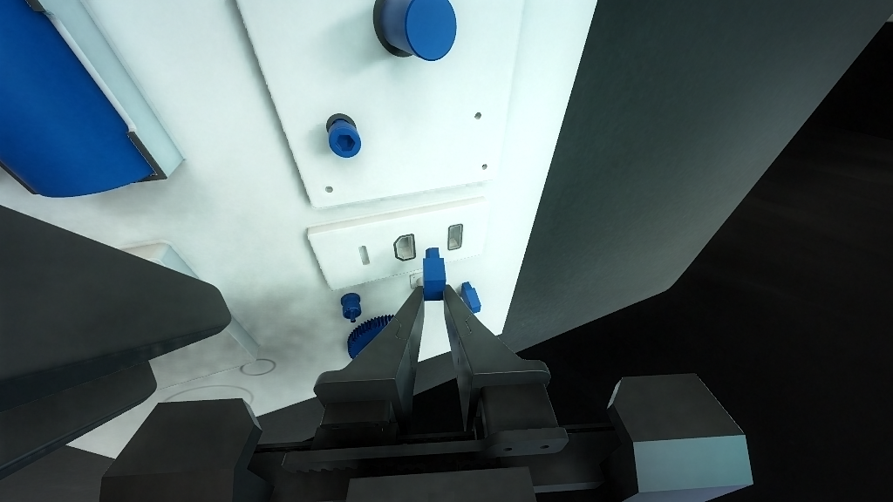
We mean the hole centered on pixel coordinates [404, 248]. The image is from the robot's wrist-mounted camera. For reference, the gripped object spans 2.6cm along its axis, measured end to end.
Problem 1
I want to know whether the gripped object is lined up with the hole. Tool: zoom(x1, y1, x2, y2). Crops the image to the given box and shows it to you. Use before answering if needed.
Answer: zoom(370, 190, 500, 320)
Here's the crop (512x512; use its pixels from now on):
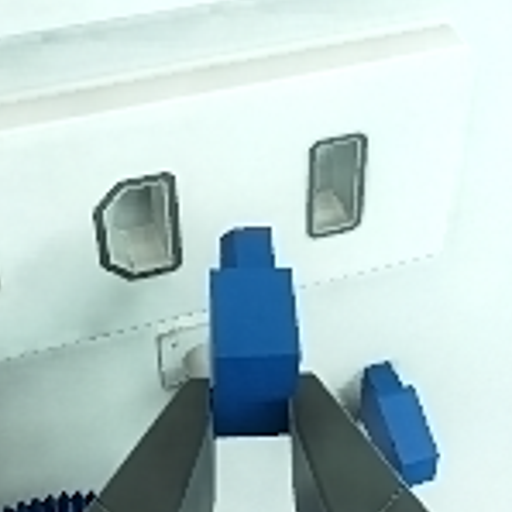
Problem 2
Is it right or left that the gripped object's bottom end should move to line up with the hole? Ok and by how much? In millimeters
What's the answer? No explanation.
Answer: Left, 14.1 mm
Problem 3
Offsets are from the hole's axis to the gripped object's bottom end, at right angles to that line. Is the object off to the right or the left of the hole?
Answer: It's off to the right.
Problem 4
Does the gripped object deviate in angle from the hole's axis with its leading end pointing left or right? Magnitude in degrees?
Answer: Right, 15°
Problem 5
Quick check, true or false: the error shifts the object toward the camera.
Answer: True
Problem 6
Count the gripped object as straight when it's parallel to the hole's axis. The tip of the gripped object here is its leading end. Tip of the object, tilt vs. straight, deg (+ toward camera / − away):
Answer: 3°
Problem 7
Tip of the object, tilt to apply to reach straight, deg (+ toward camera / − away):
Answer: -3°
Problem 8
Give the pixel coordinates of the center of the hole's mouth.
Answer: [138, 230]
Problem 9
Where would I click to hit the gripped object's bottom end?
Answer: [243, 262]
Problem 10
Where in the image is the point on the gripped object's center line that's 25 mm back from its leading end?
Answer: [254, 391]
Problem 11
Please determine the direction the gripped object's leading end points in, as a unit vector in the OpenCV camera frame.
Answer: [-0.10, -0.74, 0.66]
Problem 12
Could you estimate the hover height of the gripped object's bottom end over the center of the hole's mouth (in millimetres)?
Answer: 19.0 mm
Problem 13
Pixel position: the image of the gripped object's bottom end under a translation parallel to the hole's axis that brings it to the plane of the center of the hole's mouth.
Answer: [210, 191]
